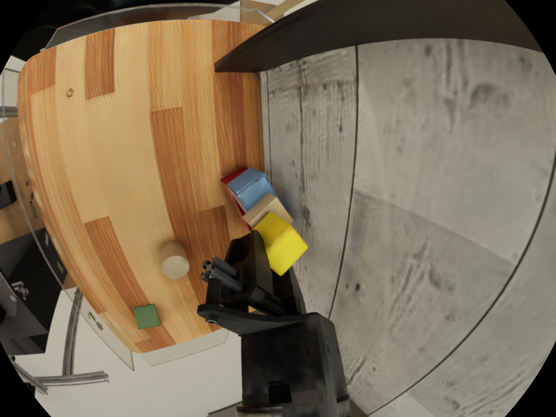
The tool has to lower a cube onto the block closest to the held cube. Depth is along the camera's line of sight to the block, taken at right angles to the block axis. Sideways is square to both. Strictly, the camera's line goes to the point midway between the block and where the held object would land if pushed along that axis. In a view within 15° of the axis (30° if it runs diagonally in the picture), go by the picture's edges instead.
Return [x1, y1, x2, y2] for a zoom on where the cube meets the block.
[190, 170, 310, 290]
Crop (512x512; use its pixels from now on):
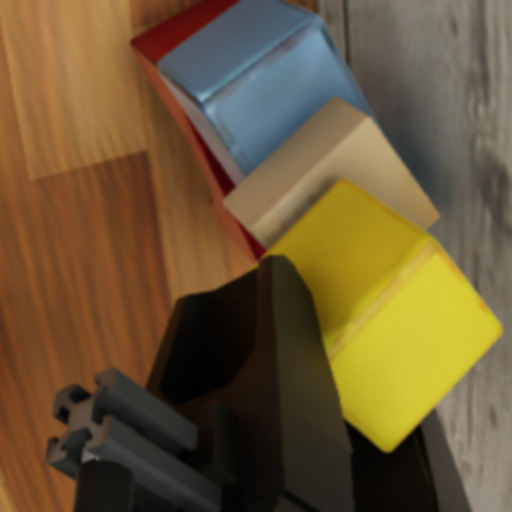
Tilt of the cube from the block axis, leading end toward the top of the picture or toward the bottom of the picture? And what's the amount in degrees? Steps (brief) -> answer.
Leading end at (323, 277)
20 mm back along its center line: (381, 328)
If it were straight, that would be at (380, 331)
The difference has a component of 3.2 px toward the top of the picture
At about 6.0 px/mm, that's 3.2 / 6.0 = 0.5 mm
Its rear end leans asin(0.5 / 20) = 1° that way, so its leading end points toward the bottom of the picture
Final answer: down, 1°
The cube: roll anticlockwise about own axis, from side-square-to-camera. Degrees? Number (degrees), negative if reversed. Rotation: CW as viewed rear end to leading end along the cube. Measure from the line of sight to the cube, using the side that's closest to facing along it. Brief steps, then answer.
Across its leading end, its midline runs from (266, 334) to (379, 219)
Square to the camera, that would run from (269, 337) to (376, 216)
So it's rolled about 4° clockwise
Final answer: -4
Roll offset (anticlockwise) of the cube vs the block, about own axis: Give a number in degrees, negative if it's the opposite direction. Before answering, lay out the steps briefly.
Across its leading end, its midline runs from (266, 334) to (379, 219)
Matched to the block, that would run from (266, 333) to (379, 220)
So it's rolled about 1° anticlockwise
Final answer: +1
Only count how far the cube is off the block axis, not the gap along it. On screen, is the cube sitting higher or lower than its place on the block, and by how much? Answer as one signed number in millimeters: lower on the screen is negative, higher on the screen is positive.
-10.9 mm
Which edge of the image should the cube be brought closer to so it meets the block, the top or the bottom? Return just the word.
top
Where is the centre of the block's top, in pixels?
(352, 223)
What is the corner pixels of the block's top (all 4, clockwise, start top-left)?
(248, 231), (371, 114), (443, 217), (335, 322)
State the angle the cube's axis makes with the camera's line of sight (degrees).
40°
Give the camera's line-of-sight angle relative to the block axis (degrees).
40°
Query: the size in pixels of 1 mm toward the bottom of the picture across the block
5.4
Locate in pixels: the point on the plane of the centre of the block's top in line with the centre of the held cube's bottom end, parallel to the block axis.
(316, 270)
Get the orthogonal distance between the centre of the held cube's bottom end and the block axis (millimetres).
10.9 mm
